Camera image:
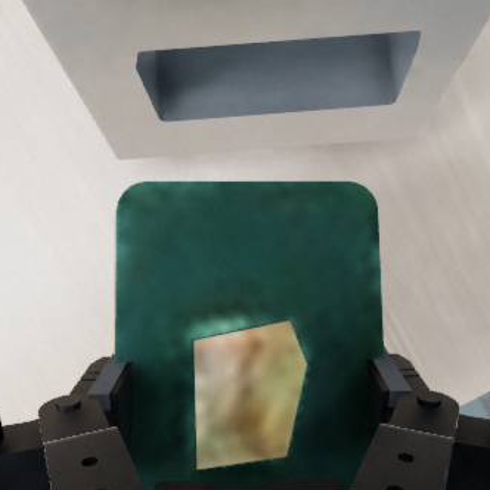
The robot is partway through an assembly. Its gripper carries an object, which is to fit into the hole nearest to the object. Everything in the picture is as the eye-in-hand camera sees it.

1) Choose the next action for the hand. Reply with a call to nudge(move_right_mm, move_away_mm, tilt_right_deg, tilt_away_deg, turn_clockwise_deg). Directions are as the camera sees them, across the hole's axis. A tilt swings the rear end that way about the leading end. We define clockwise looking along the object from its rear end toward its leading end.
nudge(11.8, -5.2, 4, 0, -1)

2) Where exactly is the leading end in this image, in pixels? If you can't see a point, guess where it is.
(246, 196)

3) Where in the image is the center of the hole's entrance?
(277, 81)

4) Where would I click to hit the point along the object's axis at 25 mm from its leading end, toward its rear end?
(247, 280)

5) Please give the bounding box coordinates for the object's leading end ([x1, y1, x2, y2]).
[132, 175, 353, 214]

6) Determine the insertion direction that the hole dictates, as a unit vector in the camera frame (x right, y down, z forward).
[-0.08, -0.99, 0.13]

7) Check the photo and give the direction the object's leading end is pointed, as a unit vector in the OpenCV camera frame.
[-0.02, -0.99, 0.13]

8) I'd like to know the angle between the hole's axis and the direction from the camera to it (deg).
58

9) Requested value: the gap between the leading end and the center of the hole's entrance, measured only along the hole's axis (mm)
31.6

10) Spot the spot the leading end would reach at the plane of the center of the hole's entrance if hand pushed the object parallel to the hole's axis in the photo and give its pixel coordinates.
(238, 95)

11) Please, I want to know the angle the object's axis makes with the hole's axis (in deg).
4
